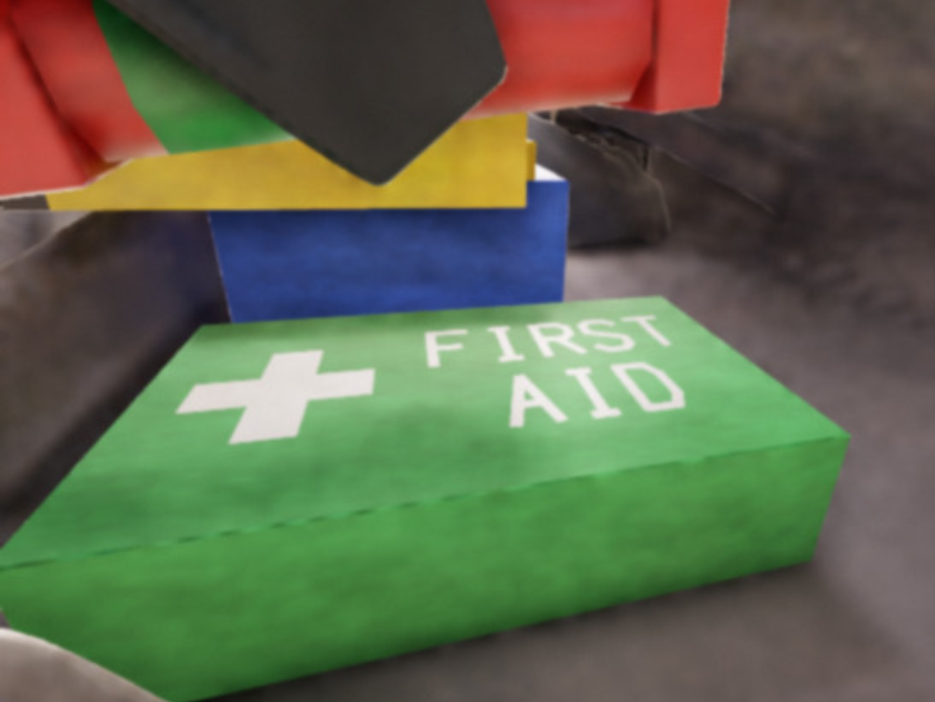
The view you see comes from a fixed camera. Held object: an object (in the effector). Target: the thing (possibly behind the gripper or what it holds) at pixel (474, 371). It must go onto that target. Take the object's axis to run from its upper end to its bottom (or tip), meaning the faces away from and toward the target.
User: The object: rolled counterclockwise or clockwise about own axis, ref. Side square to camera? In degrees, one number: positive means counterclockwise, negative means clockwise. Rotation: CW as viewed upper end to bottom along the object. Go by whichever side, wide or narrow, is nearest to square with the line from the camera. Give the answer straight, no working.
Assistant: 8

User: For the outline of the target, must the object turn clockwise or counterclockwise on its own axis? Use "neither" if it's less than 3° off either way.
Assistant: Clockwise

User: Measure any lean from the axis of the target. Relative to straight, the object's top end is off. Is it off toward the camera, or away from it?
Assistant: toward

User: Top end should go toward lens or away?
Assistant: away

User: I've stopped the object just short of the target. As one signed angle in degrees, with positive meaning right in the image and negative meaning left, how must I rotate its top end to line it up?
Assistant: 7°

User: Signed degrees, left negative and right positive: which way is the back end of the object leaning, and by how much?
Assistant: -7°

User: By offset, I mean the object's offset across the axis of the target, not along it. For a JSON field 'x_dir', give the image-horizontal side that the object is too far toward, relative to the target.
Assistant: left

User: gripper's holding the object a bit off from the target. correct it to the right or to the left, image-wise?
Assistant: to the right

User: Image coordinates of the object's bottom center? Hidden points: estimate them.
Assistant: (406, 135)

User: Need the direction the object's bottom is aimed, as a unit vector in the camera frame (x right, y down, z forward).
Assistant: [0.06, 0.87, 0.48]

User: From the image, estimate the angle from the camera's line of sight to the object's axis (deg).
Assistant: 83

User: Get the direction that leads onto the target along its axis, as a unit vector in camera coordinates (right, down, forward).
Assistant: [-0.03, 0.92, 0.38]

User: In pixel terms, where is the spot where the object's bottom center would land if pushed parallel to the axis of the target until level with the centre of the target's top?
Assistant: (422, 369)
